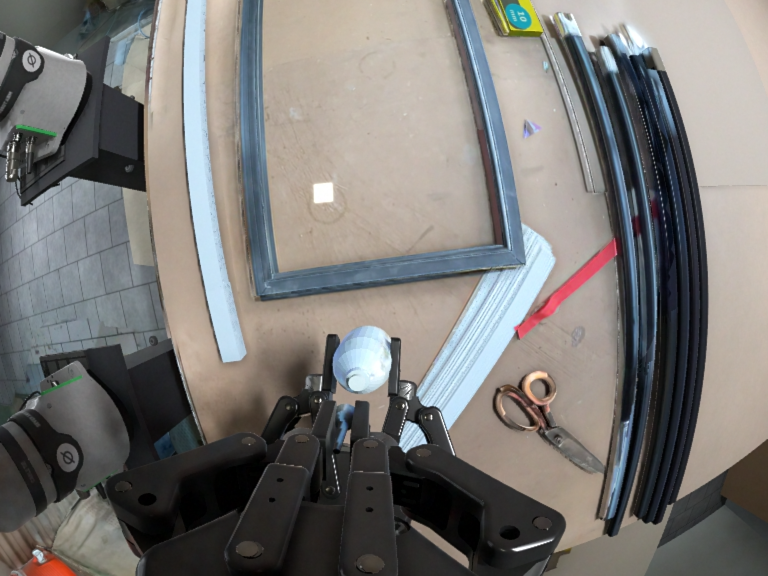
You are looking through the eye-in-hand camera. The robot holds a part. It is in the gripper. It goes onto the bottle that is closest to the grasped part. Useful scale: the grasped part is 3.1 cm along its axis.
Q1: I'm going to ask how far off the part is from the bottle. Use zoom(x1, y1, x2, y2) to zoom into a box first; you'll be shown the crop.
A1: zoom(290, 350, 410, 470)
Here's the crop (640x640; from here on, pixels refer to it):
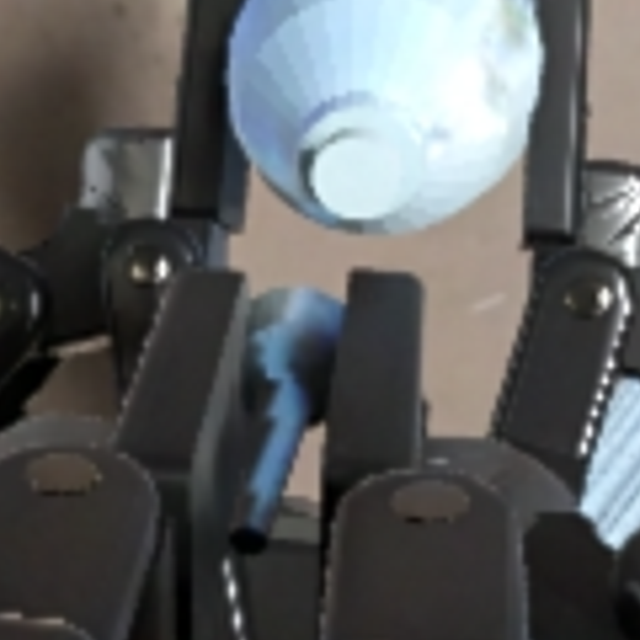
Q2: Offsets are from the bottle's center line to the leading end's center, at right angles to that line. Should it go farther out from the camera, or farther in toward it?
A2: Farther in toward the camera, 7.9 mm.
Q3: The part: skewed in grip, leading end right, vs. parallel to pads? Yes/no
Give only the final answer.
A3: Yes
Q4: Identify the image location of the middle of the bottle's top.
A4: (355, 179)
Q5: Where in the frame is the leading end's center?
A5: (298, 348)
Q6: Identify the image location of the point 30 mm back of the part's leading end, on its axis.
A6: (248, 525)
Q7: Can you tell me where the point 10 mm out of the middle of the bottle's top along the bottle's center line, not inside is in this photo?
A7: (344, 216)
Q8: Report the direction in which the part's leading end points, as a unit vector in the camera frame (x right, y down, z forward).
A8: [0.03, -0.11, 0.99]
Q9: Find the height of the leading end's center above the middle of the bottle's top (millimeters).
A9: 24.4 mm
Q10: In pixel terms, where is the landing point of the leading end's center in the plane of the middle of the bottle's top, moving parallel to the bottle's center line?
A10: (329, 243)
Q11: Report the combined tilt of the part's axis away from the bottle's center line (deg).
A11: 0.9°
